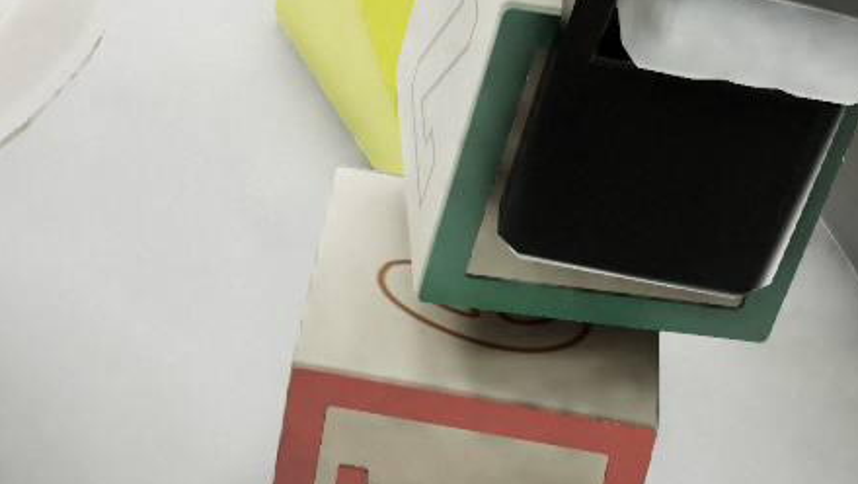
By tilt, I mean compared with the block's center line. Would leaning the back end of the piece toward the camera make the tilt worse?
Yes
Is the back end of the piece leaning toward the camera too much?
Yes
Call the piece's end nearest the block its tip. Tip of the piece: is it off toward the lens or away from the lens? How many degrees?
Away from the lens, 6°
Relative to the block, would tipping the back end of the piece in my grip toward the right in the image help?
No
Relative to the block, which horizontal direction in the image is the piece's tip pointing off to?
Left
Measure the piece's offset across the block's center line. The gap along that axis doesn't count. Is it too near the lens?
No
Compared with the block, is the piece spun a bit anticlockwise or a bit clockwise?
anticlockwise
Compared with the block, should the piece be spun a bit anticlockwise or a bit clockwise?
clockwise
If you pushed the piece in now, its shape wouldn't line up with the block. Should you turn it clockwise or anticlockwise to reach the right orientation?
Turn it clockwise.
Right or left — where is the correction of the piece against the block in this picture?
Left
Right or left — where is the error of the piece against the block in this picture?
Right
